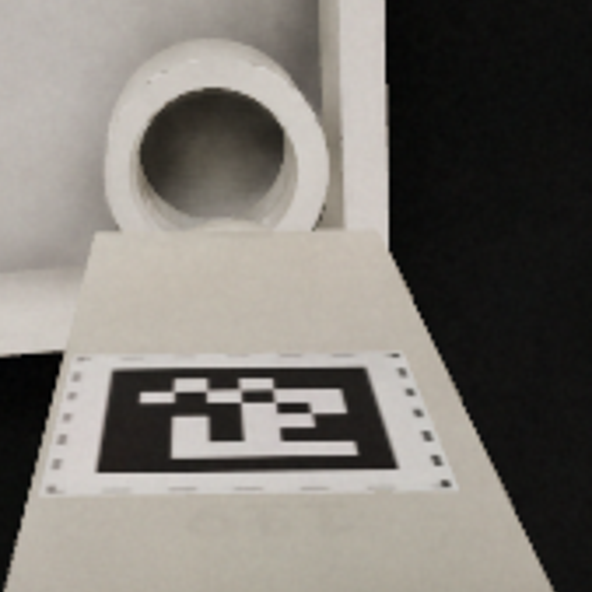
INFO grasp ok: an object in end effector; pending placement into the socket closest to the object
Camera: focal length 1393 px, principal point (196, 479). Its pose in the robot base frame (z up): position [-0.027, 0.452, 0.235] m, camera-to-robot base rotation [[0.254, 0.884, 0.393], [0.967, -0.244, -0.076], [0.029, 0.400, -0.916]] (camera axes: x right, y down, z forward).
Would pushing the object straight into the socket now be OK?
Not yet. Shift the object 0.9 mm to the left and 8.9 mm toward the top of the picture. Then slide it straight in.
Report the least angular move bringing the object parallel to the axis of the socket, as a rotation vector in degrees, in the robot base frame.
[-2, -1, 0]
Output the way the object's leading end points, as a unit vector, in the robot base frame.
[-0.01, 0.03, -1.00]
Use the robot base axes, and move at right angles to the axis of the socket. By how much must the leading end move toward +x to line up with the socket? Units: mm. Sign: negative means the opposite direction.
-8.8
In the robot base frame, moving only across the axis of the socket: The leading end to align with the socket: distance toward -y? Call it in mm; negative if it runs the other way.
-1.4
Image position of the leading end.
(230, 295)
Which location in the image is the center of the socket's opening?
(213, 173)
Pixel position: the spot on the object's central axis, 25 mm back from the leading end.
(236, 362)
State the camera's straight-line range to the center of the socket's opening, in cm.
20.7 cm
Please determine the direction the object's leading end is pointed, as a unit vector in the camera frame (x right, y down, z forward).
[0.00, -0.41, 0.91]
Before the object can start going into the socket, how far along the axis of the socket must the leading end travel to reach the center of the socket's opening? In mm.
Unclear when looking along the axis: probably 26 to 48 mm. A side view would help.
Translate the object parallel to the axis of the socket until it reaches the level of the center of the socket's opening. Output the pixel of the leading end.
(219, 234)
